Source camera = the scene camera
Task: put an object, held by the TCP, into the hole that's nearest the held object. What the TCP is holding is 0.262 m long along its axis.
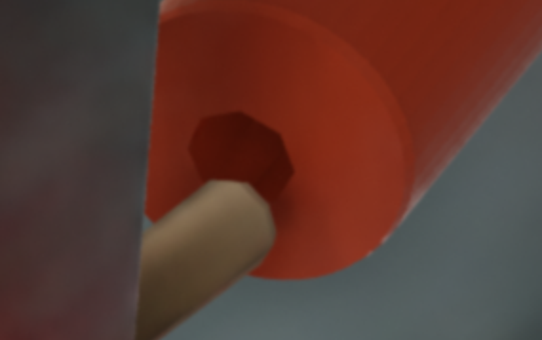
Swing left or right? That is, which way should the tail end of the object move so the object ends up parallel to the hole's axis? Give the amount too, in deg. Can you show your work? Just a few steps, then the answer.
Leading end at [250, 211]
10 mm back along its center line: [128, 304]
If it were straight, that would be at [159, 321]
The difference has a component of 34.7 px left
At about 14.54 px/mm, that's 34.7 / 14.54 = 2.4 mm
Its tail end leans asin(2.4 / 10) = 14° that way, so its leading end points right
Final answer: 14° right

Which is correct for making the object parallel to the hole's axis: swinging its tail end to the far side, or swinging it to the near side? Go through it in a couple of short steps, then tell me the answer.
If it were straight, the object would be seen about 53° from end-on
It's seen about 61° from end-on
Its tail end leans 61 - 53 = 8° to the far side, so its leading end points to the near side
Final answer: Near side

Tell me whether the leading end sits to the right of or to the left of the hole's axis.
Right

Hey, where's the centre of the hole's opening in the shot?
[239, 159]

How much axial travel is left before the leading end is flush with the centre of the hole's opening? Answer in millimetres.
2.4 mm

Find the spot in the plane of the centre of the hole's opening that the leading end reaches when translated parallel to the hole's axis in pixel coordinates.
[272, 184]

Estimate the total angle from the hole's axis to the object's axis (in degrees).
15
